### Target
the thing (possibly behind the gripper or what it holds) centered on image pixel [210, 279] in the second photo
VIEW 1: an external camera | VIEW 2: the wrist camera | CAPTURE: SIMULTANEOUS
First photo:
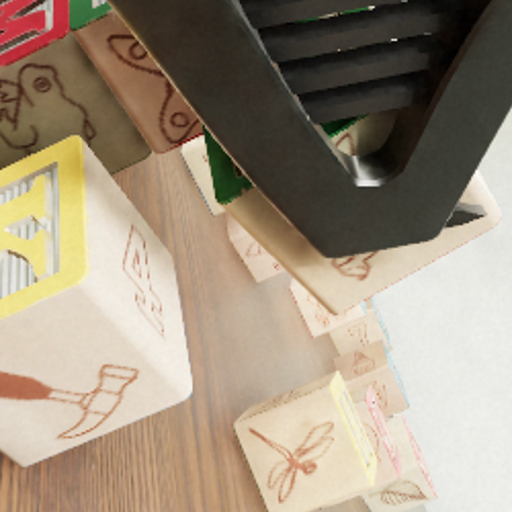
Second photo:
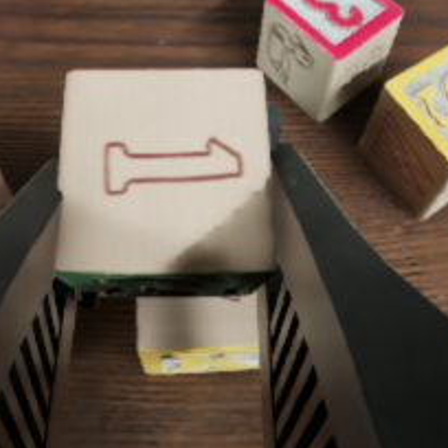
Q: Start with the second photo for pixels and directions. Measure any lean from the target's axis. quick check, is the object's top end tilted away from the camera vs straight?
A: no
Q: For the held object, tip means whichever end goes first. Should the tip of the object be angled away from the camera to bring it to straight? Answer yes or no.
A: no
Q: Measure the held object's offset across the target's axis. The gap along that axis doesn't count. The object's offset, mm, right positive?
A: -8.7 mm
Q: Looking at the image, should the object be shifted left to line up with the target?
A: No
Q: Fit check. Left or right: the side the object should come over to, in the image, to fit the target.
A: Right
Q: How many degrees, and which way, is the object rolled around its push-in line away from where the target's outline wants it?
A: 2° clockwise.
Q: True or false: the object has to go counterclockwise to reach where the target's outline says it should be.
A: True.
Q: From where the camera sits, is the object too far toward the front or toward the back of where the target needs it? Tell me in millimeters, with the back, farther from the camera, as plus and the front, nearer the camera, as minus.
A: +5.8 mm
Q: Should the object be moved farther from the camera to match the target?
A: No
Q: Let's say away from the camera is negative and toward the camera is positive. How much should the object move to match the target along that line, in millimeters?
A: +5.8 mm
